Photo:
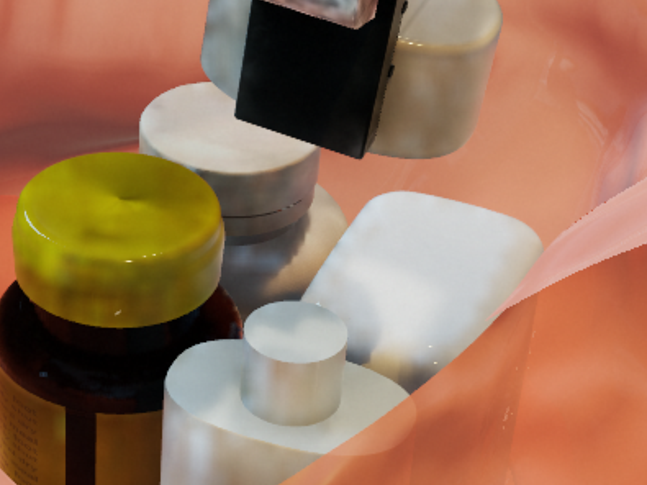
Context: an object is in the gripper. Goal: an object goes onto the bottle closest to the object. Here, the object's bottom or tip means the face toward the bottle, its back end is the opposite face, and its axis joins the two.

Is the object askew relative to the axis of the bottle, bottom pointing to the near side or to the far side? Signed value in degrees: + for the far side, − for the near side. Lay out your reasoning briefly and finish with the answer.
If it were straight, the object would be seen about 60° from end-on
It's seen about 55° from end-on
Its back end leans 60 - 55 = 5° to the near side, so its bottom points to the far side
Answer: 5
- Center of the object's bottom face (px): [338, 88]
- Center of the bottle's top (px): [295, 331]
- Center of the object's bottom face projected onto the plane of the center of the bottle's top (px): [316, 330]
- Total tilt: 7°
